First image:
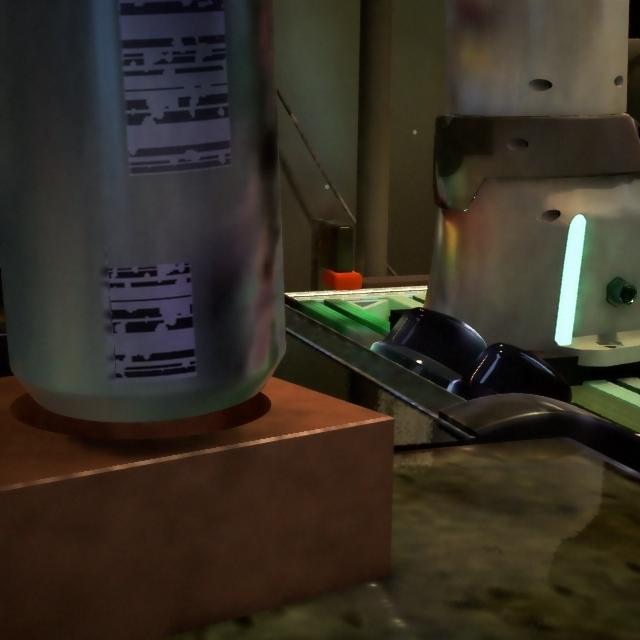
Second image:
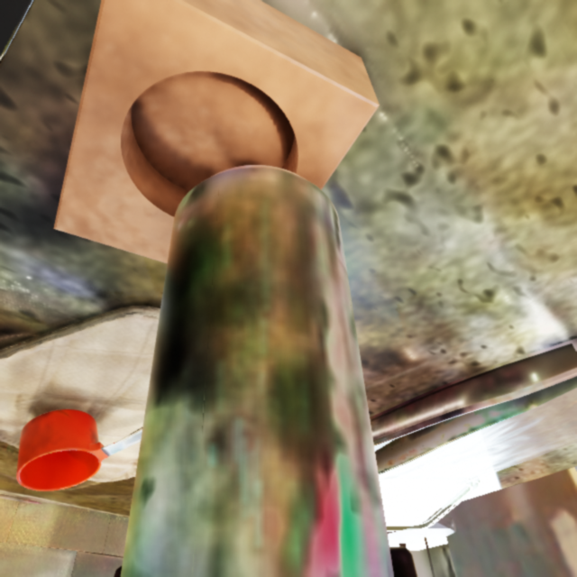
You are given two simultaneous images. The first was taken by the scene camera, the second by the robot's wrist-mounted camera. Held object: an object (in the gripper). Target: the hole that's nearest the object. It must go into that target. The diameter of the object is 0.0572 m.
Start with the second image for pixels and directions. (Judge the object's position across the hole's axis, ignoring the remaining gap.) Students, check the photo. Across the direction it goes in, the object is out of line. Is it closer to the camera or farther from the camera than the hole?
Farther

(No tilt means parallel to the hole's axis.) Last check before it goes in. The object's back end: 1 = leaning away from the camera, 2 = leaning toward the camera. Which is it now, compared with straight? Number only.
1

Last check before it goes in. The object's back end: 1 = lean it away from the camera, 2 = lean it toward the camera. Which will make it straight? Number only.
2

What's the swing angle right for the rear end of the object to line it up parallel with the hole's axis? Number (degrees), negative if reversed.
0

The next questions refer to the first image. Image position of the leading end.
(151, 384)

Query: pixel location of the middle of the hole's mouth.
(142, 403)

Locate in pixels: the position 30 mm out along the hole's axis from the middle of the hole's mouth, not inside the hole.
(140, 274)

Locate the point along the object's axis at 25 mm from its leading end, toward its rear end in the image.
(144, 269)

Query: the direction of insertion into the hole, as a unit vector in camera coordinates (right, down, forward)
[-0.01, 0.98, 0.18]

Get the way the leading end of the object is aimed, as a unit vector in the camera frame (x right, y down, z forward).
[0.03, 0.97, 0.26]

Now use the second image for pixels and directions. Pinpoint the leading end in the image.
(257, 220)

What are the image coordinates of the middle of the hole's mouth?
(211, 159)

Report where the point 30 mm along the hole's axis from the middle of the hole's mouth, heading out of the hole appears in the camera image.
(205, 215)

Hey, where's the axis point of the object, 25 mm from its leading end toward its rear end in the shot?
(257, 274)

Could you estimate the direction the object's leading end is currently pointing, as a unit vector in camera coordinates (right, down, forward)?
[-0.04, -0.80, 0.60]

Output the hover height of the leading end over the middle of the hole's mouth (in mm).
10.1

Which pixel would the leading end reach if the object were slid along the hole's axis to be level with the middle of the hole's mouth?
(257, 202)

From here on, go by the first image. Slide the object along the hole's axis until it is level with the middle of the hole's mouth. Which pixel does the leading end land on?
(152, 431)

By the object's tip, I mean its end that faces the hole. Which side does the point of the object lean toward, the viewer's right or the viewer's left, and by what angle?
The viewer's right, 3°

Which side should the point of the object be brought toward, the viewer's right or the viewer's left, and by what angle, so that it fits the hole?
The viewer's left, 3°
